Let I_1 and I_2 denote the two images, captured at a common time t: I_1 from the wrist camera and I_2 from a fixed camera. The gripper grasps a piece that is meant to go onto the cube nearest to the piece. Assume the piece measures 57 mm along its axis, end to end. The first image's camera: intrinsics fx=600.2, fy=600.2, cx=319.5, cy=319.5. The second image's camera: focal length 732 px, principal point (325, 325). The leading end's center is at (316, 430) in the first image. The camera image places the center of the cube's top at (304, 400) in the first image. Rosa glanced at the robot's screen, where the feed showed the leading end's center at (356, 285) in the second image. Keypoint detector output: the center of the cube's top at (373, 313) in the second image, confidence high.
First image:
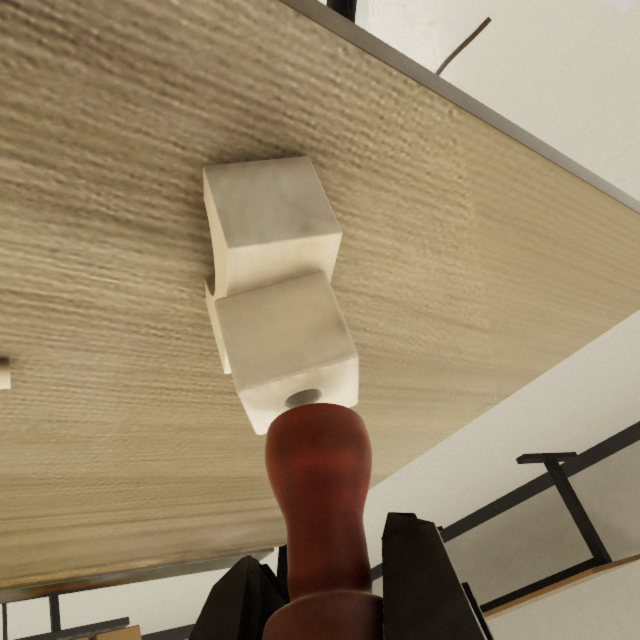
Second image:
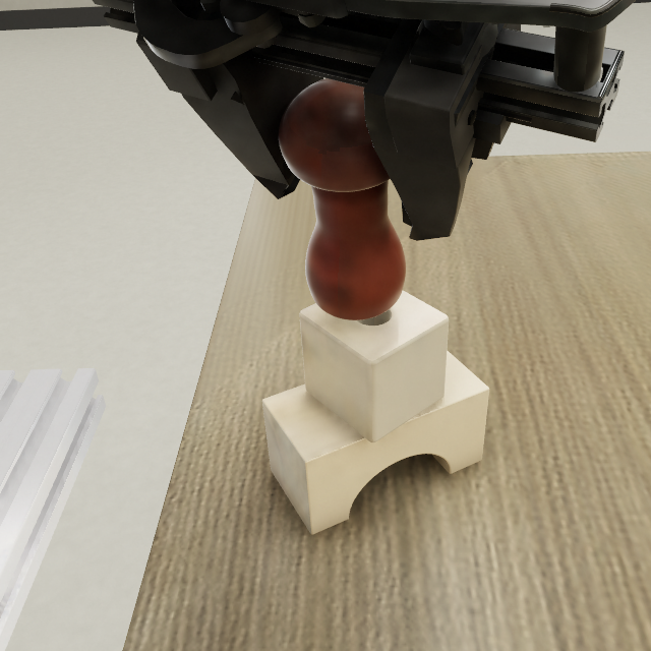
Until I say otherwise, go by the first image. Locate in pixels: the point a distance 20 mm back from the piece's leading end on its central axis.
(323, 508)
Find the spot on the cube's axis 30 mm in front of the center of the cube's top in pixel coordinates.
(341, 513)
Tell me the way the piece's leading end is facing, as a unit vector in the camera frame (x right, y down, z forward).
[-0.08, -0.72, 0.69]
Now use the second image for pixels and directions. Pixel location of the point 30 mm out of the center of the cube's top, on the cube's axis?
(372, 211)
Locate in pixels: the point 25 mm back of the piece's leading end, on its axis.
(351, 213)
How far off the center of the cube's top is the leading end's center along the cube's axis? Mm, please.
10.9 mm
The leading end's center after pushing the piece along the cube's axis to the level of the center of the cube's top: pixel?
(357, 320)
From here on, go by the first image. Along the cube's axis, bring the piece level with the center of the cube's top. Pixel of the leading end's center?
(303, 391)
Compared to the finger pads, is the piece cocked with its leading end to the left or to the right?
Right
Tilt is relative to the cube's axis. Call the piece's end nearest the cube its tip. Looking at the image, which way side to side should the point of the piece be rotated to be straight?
Left
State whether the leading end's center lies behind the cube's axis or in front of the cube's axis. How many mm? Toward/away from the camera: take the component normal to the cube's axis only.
In front, 5.5 mm
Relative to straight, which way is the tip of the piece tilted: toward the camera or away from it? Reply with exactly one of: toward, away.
away
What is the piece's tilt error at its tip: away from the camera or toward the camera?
The tip is off by 13° away from the camera.
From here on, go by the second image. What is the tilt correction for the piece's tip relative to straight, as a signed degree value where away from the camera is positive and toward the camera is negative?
-17°
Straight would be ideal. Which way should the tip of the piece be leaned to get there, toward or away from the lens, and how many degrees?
Toward the lens, 17°
